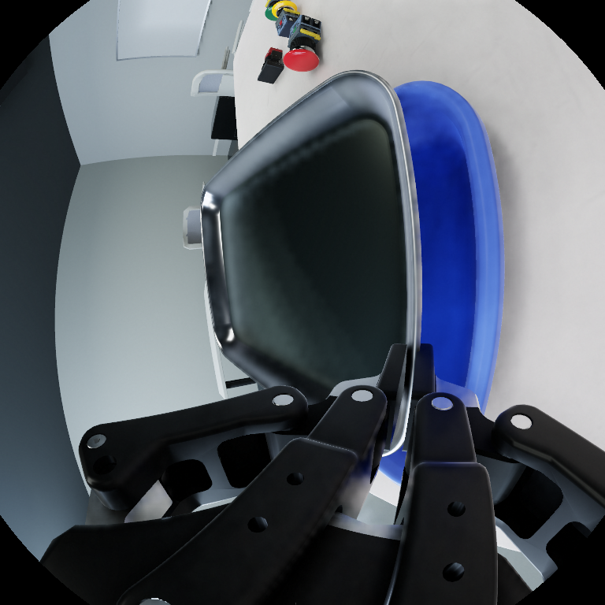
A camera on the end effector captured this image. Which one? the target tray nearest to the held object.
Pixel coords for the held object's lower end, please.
[276, 268]
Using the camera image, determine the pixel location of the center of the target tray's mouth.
[308, 289]
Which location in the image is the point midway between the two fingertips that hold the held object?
[410, 365]
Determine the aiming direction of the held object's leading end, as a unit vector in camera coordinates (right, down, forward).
[0.79, -0.18, 0.58]
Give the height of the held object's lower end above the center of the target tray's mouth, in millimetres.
27.5
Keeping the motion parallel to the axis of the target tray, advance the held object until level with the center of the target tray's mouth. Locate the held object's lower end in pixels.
[310, 267]
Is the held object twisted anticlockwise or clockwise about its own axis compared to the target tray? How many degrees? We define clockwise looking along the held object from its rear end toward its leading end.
1.4° clockwise
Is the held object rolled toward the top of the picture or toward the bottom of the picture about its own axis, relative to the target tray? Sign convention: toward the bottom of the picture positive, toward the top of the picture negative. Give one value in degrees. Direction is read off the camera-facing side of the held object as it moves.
+1.4
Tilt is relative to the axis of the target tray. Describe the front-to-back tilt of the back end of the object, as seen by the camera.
Leaning toward the camera
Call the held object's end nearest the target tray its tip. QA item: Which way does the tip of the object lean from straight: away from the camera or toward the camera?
The tip leans 11.0° away from the camera.
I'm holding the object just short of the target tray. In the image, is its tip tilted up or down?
Up
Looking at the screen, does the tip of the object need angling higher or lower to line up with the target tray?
Lower
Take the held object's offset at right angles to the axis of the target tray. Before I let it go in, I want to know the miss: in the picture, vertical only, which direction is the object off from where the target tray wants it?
Up
